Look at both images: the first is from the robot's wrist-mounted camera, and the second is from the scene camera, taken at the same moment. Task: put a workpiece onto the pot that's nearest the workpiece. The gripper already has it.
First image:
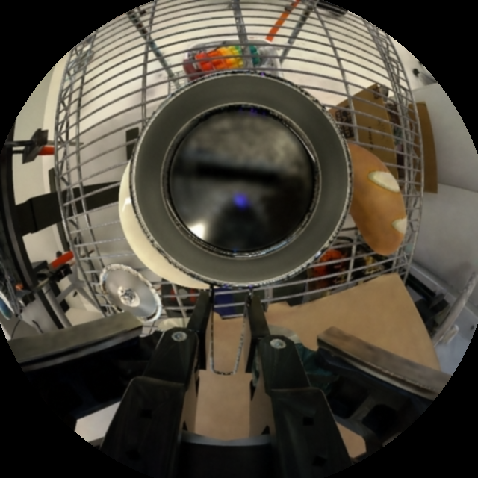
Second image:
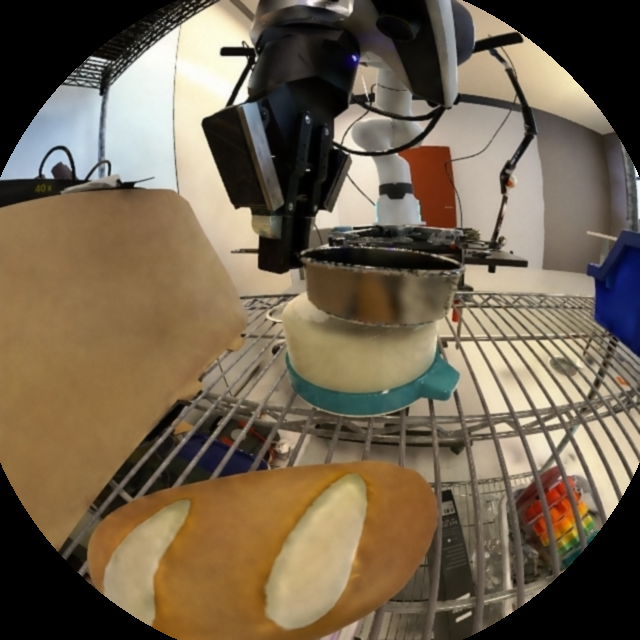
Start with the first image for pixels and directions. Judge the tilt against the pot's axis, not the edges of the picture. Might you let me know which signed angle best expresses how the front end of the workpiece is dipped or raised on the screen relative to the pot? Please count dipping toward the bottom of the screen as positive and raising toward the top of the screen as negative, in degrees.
+6°
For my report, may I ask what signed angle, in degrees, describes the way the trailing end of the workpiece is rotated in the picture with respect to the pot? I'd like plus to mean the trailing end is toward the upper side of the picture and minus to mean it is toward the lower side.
+6°
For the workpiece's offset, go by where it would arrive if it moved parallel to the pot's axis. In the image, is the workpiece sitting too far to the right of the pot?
Yes
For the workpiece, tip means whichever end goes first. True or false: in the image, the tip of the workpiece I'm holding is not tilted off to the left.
True
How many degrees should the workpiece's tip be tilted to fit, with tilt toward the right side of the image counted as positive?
-3°
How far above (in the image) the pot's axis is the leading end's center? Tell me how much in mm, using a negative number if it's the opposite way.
18.8
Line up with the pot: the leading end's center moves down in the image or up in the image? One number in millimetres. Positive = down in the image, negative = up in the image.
18.8
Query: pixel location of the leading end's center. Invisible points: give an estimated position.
[241, 178]
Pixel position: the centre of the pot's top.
[196, 211]
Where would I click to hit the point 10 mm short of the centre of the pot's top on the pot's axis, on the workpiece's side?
[193, 214]
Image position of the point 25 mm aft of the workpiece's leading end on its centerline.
[242, 171]
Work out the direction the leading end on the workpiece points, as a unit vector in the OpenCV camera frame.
[-0.01, -0.23, 0.97]
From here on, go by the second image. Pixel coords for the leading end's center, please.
[378, 299]
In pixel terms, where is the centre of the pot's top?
[359, 297]
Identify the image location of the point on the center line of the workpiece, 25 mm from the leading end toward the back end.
[381, 259]
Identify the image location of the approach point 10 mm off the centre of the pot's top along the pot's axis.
[358, 284]
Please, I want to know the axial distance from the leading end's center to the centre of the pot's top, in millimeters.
7.4 mm
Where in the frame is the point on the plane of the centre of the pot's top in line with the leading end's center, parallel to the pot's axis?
[379, 310]
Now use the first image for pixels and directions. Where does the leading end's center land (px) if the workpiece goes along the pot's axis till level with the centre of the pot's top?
[240, 178]
